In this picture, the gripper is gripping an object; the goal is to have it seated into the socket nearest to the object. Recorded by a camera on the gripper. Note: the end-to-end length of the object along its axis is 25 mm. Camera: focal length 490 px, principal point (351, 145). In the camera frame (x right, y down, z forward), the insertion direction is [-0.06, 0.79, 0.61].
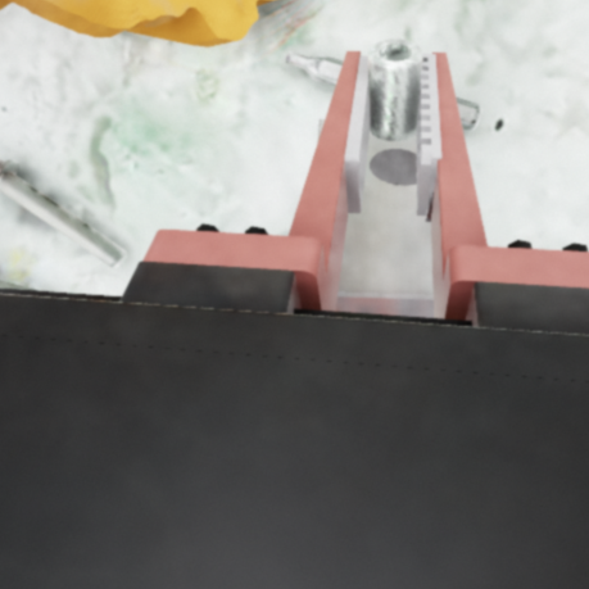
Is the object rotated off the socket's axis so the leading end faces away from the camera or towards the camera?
Away

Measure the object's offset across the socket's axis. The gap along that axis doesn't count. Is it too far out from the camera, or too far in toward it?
Too far in toward the camera, 3 mm.

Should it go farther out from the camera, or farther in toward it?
Farther out from the camera, 3 mm.

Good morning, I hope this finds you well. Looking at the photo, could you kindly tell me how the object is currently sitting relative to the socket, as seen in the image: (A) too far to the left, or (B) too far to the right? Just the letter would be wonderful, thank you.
A

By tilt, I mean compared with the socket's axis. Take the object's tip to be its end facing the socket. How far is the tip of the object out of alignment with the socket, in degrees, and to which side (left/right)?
4.9 degrees, right

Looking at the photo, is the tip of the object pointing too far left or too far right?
It's pointing too far right.
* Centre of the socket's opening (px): (399, 167)
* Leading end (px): (393, 127)
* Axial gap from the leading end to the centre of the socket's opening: 16 mm
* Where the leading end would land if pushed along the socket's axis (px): (387, 171)
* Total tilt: 9.1°
